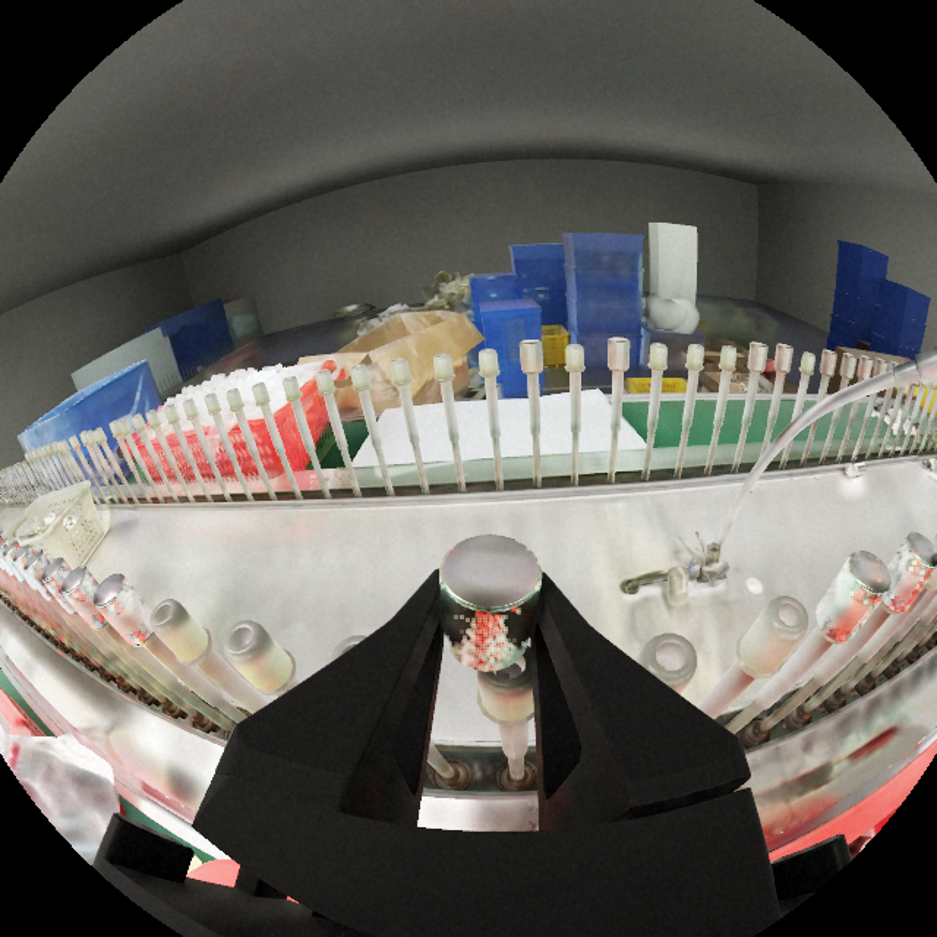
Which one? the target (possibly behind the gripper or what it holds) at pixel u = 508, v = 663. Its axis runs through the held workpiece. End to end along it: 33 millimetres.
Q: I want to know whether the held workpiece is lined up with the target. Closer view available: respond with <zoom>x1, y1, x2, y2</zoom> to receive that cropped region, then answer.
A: <zoom>390, 490, 620, 720</zoom>
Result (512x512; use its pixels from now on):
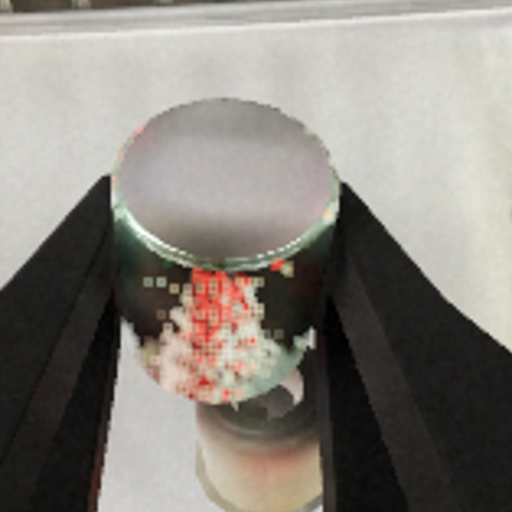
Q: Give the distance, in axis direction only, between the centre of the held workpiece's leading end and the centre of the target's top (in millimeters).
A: 4.0
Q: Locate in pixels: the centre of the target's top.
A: (265, 385)
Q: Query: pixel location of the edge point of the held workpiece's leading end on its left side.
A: (124, 326)
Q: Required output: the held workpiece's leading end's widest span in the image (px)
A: 185
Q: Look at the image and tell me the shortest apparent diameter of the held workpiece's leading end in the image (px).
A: 155
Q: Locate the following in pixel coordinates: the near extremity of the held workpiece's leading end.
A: (226, 403)
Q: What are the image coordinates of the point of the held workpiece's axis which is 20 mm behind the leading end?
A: (222, 238)
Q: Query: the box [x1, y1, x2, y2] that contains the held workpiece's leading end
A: [125, 247, 310, 403]
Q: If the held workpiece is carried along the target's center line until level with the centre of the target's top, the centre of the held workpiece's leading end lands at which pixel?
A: (220, 335)
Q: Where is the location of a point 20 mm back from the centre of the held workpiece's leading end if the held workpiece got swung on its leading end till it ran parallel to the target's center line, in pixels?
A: (204, 238)
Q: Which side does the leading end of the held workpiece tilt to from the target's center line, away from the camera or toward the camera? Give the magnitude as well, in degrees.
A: 1° away
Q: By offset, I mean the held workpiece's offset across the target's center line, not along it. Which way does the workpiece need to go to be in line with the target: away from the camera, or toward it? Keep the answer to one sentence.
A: It needs to go toward the camera.
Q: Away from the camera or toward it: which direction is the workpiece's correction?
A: Toward the camera.
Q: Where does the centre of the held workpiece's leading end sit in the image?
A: (217, 321)
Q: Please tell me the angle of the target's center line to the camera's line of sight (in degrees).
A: 26
